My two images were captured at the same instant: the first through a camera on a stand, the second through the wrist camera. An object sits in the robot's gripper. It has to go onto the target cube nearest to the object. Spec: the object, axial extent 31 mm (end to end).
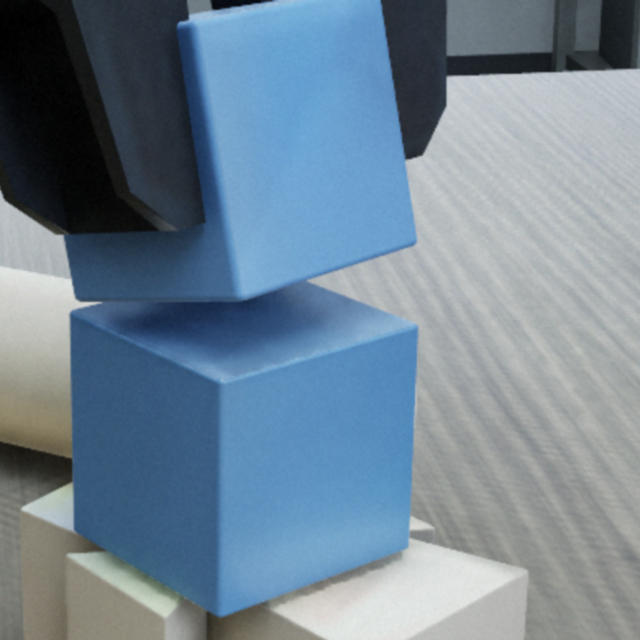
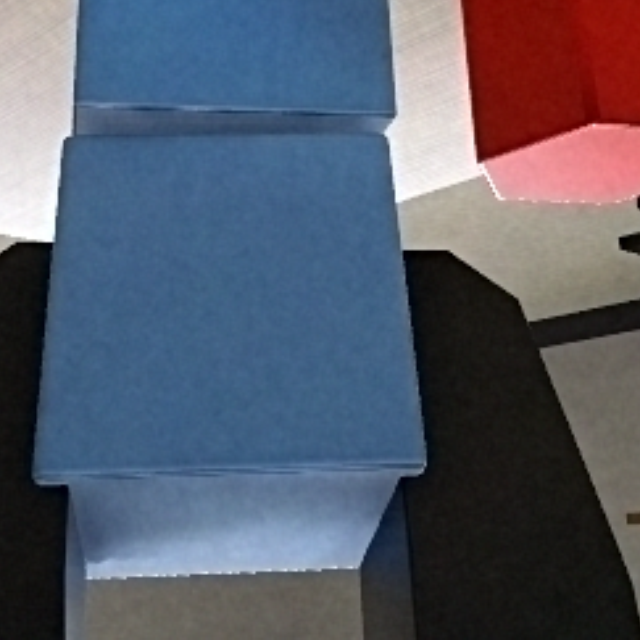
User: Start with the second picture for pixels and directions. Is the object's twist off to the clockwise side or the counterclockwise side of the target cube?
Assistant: counterclockwise

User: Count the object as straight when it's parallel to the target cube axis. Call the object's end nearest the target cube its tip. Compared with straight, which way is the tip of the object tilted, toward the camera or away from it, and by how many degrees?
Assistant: Away from the camera, 14°
